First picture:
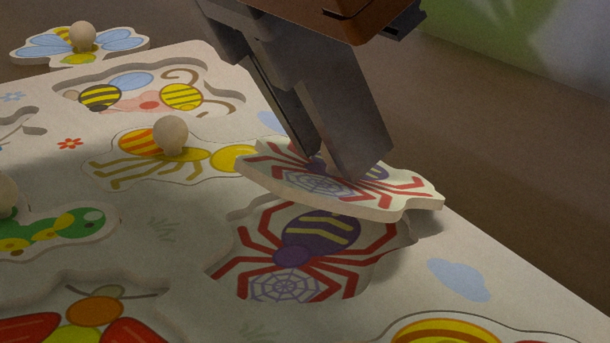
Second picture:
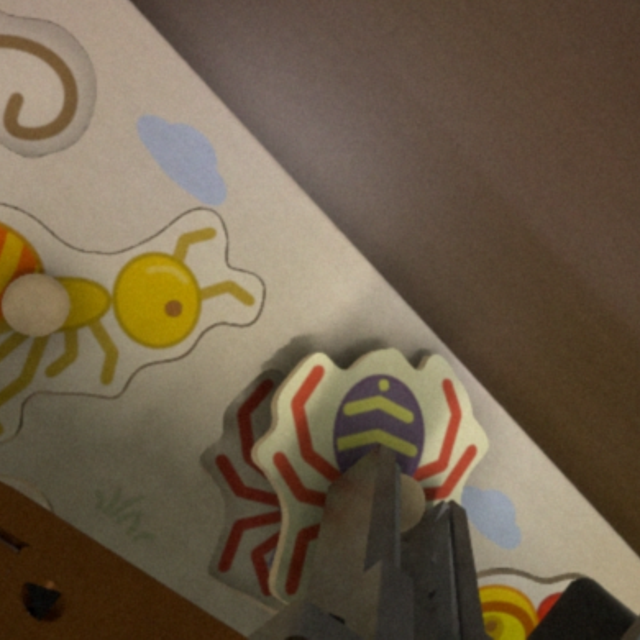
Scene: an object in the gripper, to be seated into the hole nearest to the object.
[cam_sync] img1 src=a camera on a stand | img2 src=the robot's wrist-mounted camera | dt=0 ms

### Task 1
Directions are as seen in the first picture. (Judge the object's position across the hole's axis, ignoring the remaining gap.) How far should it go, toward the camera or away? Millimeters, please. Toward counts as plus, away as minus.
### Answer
+5 mm
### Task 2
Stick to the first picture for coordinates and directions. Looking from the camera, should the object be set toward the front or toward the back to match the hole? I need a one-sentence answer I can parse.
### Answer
It should be set toward the front.
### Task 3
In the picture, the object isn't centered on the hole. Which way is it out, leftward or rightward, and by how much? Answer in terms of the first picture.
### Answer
Rightward, 9 mm
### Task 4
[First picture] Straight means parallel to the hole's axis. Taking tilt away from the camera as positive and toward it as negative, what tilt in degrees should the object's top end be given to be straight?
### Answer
-13°
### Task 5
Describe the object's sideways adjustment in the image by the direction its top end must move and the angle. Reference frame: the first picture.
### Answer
Left, 17°
